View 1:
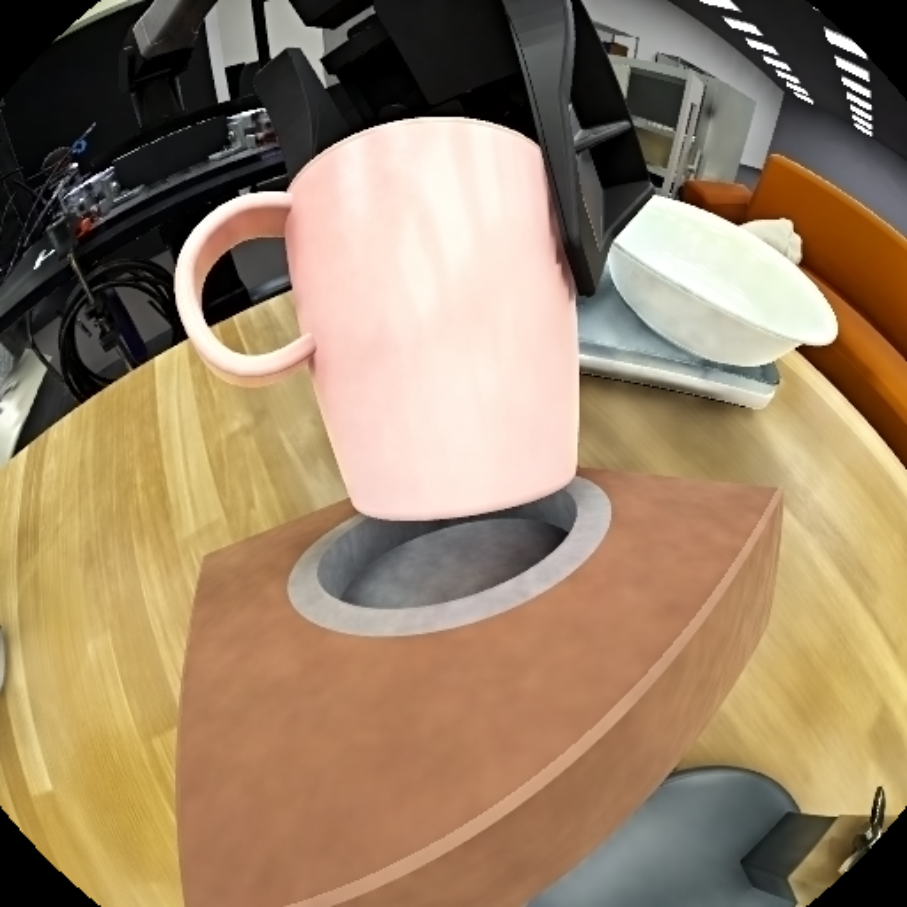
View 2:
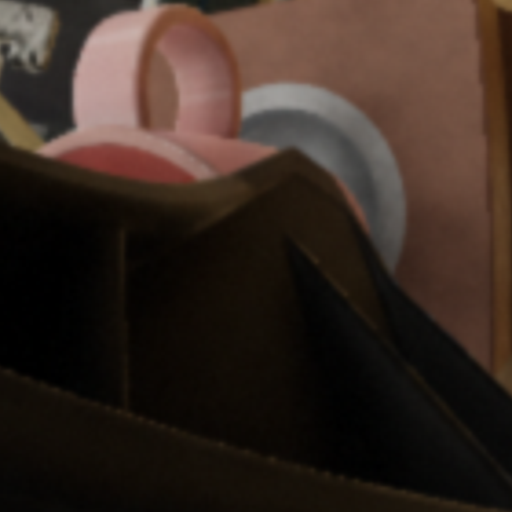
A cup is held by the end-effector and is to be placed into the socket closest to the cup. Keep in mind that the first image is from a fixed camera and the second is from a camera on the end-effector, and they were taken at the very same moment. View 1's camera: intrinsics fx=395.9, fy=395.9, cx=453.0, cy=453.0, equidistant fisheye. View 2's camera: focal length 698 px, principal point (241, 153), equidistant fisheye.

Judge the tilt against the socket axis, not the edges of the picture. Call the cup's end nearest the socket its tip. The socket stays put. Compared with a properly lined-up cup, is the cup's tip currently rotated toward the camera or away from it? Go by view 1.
The tip is rotated 6° toward the camera.
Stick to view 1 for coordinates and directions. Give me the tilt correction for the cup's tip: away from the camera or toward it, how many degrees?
Away from the camera, 6°
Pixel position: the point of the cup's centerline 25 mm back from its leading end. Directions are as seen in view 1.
(447, 373)
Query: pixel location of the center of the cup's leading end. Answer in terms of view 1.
(464, 490)
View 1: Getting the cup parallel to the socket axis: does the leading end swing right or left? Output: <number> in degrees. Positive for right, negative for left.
6
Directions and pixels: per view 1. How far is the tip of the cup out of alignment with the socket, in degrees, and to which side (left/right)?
6 degrees, left
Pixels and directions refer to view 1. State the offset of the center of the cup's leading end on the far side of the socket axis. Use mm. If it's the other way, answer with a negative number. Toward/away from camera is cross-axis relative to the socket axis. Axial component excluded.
6
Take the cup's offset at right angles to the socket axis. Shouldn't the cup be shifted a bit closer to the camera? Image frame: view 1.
Yes
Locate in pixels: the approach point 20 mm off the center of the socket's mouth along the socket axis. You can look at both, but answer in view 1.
(416, 434)
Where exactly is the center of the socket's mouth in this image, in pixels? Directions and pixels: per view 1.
(443, 528)
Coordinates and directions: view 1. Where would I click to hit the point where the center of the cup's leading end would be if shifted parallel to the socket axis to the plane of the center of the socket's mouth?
(470, 509)
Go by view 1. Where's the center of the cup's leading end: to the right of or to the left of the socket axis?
right
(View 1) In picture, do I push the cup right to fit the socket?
No
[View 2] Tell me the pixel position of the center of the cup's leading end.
(278, 250)
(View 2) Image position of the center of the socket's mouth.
(276, 215)
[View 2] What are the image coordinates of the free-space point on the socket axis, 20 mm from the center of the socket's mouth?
(236, 214)
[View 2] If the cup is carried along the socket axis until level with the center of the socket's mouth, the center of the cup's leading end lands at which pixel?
(287, 250)
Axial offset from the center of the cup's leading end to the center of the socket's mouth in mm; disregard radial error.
5 mm
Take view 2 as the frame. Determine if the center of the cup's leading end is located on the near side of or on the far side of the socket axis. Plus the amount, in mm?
3 mm to the near side
